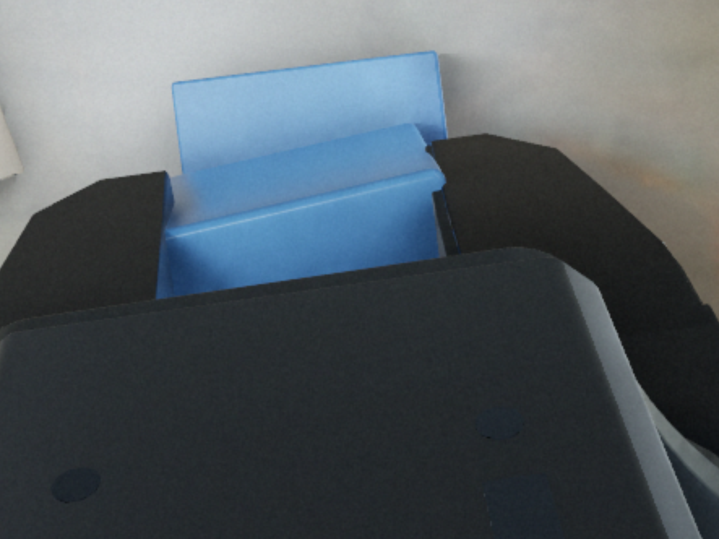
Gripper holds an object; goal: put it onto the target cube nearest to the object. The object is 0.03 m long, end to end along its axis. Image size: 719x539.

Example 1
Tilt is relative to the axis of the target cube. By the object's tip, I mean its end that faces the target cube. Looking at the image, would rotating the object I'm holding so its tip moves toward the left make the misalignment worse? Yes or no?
Yes
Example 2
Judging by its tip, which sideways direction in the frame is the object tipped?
Left
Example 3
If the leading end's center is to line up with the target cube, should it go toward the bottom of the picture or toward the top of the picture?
Up
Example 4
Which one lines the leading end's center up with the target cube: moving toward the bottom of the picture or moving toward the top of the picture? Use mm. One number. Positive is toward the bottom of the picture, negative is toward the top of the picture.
-7.6
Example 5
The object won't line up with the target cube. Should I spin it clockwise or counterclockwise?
Spin it 6° clockwise.
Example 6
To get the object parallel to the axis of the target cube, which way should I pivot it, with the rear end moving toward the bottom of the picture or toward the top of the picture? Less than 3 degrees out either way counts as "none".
Up
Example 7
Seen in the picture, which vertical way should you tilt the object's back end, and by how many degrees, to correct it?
Up, 5°
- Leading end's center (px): (319, 277)
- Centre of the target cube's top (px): (319, 203)
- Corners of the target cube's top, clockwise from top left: (168, 81), (437, 48), (470, 325), (204, 355)
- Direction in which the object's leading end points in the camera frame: [-0.06, -0.15, 0.99]
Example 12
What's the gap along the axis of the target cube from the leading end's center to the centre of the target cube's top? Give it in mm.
Hard to tell from nearly end-on: probably 0 to 10 mm. A look from the side would help.
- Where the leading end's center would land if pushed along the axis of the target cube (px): (322, 273)
